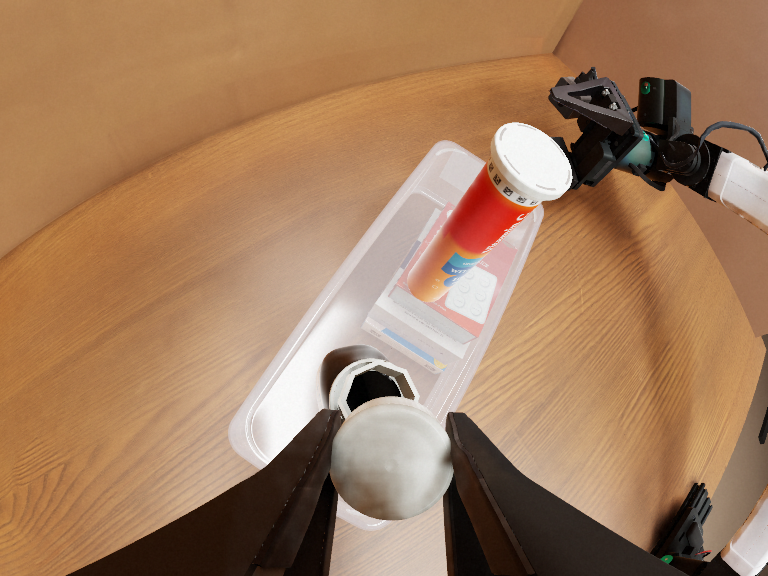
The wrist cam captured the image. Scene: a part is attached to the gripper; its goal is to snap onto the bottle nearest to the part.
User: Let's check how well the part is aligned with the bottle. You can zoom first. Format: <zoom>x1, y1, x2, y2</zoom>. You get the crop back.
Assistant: <zoom>230, 266, 540, 576</zoom>
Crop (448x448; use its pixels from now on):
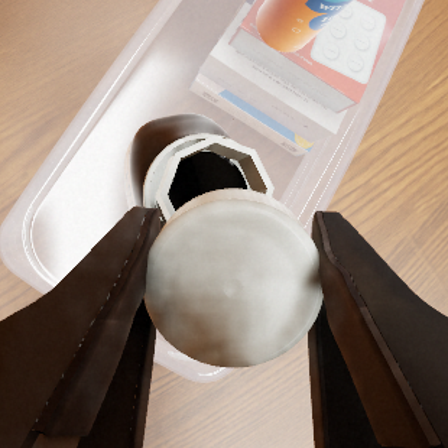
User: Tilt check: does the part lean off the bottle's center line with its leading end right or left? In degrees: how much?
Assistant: right, 13°
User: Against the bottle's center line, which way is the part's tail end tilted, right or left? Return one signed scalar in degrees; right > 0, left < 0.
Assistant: -13
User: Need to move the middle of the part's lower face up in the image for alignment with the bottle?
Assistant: yes
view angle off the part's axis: 13°
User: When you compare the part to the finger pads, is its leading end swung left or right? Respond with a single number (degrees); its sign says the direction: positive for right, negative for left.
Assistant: 0
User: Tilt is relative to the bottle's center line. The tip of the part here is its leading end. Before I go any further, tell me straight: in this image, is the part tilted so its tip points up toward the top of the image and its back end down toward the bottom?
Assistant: Yes
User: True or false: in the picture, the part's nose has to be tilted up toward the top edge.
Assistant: False
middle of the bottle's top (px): x=218, y=192
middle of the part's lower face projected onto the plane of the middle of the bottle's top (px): x=219, y=261
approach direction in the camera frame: [-0.21, 0.34, 0.92]
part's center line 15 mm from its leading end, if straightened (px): x=254, y=274
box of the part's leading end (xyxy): [153, 188, 313, 339]
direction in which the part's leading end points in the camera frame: [0.02, 0.21, 0.98]
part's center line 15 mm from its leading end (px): x=233, y=287
